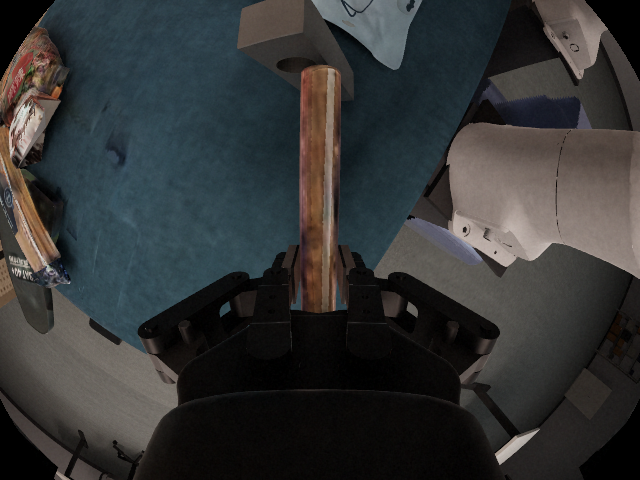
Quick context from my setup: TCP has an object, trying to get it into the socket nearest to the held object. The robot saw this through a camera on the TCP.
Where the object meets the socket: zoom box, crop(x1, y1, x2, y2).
crop(230, 0, 430, 200)
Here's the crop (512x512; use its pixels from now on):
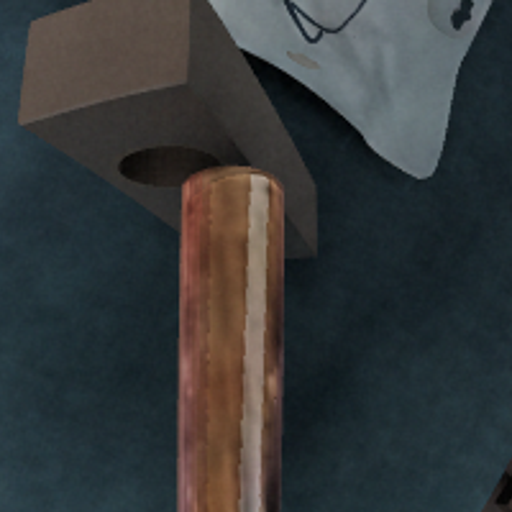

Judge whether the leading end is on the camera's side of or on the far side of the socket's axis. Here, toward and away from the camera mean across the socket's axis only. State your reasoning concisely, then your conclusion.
Leading end at (233, 182), socket at (170, 167)
Gap along the axis ≈ 8.4 mm
Pushed straight in, it lands at (233, 152)
Its miss has a component of 15.3 px towards the camera
Scale that way ≈ 1.62 px/mm
Offset = 15.3 / 1.62 = 9.4 mm
So: Camera's side
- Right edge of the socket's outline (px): (221, 167)
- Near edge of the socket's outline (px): (167, 146)
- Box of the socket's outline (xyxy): [118, 146, 221, 186]
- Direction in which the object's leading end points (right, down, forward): [0.01, -0.96, -0.27]
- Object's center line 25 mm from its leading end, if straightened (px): (232, 277)
